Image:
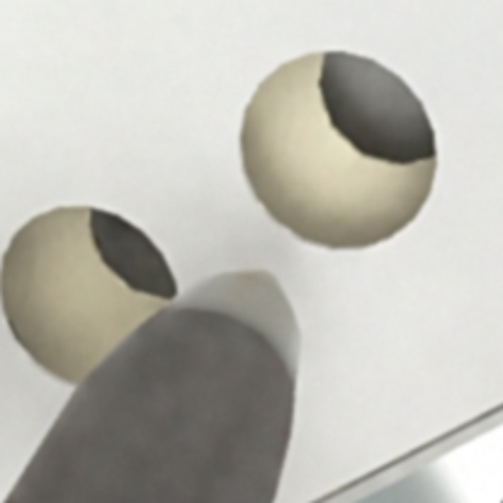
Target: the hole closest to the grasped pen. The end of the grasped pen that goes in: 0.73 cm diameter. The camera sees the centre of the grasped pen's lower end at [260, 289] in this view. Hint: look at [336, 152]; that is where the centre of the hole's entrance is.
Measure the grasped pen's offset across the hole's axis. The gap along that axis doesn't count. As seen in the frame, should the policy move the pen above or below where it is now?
Above
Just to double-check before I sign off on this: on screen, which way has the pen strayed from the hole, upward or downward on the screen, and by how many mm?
Downward, 2.6 mm
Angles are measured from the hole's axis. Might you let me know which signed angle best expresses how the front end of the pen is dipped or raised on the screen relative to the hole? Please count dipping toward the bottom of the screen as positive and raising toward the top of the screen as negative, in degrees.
-1.7°
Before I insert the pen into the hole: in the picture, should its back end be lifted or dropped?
Lifted
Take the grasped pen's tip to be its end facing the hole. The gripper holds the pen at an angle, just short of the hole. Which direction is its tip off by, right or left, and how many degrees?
Left, 5.1 degrees
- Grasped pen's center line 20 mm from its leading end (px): [176, 440]
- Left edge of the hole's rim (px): [237, 142]
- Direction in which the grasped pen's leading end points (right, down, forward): [0.25, -0.45, 0.86]
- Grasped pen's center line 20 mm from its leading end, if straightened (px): [140, 425]
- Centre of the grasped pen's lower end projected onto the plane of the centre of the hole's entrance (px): [342, 196]
